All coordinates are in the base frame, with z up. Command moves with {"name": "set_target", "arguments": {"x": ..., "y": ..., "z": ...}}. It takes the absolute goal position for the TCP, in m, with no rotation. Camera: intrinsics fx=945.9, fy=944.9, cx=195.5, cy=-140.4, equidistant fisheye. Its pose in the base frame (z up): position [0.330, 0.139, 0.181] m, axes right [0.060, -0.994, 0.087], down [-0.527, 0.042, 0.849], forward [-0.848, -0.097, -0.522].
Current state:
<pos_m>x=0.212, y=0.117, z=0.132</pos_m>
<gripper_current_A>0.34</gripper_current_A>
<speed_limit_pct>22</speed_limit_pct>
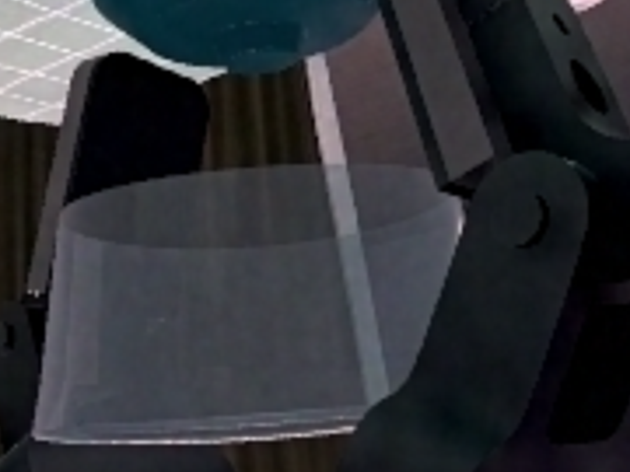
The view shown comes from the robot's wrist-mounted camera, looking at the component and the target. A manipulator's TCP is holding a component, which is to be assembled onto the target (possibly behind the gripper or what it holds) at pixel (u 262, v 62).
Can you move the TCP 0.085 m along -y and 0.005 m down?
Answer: {"name": "set_target", "arguments": {"x": 0.212, "y": 0.032, "z": 0.127}}
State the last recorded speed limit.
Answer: 22%
